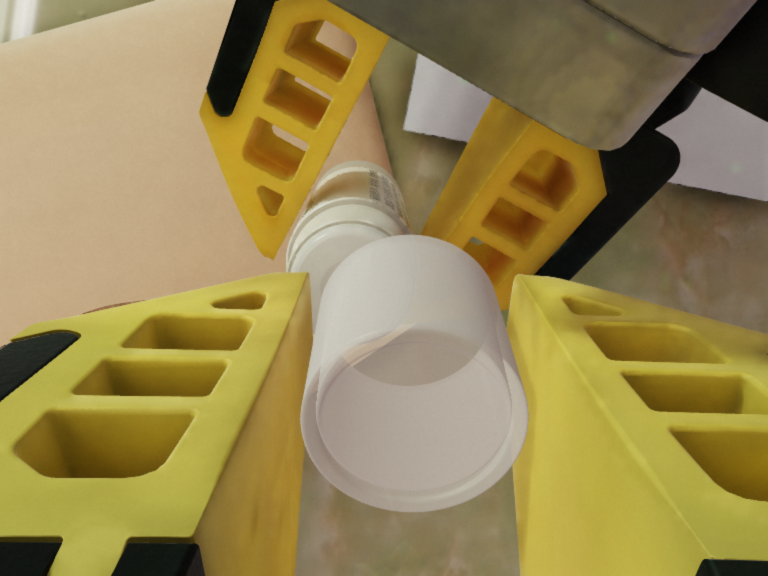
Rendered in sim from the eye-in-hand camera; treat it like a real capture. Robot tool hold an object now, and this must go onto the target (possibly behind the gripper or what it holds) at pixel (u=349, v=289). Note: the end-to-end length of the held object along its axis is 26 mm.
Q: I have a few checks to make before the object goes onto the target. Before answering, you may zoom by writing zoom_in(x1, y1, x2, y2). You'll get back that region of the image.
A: zoom_in(240, 70, 680, 510)
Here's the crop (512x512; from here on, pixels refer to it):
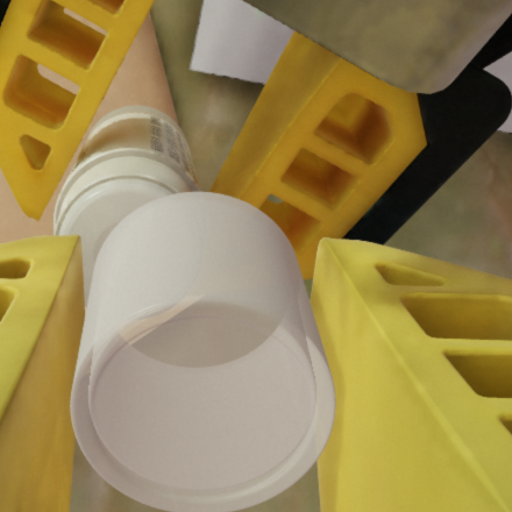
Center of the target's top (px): [127, 255]
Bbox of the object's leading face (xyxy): [92, 190, 299, 372]
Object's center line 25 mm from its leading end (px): [202, 407]
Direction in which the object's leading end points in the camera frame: [0.00, -0.44, 0.90]
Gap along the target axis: 18.6 mm
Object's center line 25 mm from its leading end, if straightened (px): [204, 362]
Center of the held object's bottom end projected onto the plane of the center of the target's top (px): [192, 247]

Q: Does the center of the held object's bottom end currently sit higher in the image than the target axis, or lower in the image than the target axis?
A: Higher

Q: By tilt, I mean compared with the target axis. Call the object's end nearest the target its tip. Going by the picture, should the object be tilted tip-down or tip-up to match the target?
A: tip-down
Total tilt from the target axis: 11 degrees
